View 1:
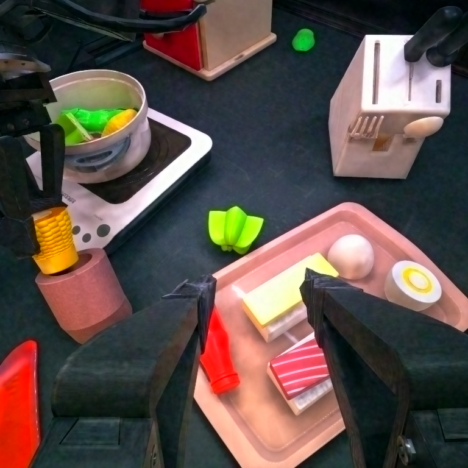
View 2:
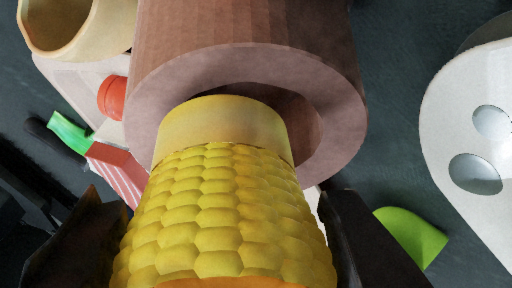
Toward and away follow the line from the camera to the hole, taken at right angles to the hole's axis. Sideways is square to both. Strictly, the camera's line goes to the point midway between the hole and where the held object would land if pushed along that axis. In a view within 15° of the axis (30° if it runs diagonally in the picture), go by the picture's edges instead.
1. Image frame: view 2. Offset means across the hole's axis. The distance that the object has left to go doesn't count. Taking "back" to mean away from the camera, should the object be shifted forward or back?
back
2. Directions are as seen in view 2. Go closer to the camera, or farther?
Farther.
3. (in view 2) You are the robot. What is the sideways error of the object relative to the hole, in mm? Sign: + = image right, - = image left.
-4.9 mm
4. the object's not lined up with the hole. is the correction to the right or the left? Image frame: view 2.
to the right
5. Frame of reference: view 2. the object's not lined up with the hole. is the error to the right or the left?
to the left
